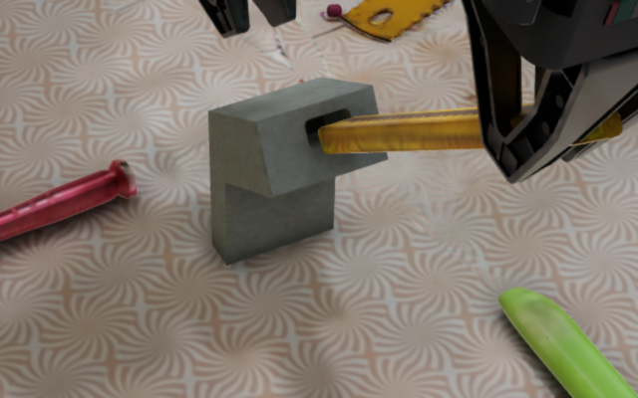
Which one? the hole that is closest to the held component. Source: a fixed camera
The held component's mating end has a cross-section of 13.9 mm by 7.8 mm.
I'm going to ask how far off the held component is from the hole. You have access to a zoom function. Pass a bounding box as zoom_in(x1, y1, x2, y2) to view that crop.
zoom_in(280, 80, 460, 260)
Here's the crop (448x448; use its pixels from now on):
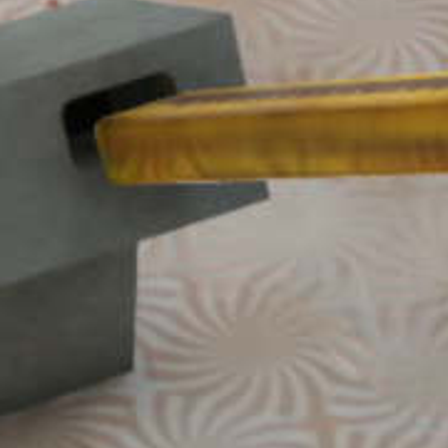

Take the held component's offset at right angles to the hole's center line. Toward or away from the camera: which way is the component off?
Away from the camera

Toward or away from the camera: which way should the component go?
Toward the camera

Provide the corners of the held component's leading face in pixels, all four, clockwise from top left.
(87, 121), (194, 88), (212, 154), (106, 188)

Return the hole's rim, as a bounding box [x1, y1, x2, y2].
[58, 68, 187, 174]

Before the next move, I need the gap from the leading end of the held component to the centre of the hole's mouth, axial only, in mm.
3 mm

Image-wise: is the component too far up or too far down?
Too far down

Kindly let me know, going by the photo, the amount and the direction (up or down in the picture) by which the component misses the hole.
Down, 1 mm

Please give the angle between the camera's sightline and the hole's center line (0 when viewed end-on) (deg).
26°

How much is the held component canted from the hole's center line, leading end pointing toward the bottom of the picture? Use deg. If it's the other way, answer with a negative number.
7

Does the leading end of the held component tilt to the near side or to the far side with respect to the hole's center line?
Far side

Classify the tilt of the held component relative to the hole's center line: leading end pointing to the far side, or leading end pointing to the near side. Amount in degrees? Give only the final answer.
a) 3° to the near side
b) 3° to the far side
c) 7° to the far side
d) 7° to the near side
b

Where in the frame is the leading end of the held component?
(150, 138)

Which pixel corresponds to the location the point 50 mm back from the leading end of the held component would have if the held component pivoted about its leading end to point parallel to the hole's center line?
(364, 187)

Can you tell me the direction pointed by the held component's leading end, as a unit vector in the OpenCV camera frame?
[-0.41, -0.01, 0.91]

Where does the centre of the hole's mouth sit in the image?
(123, 121)

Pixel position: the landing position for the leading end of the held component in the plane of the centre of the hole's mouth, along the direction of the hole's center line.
(138, 135)
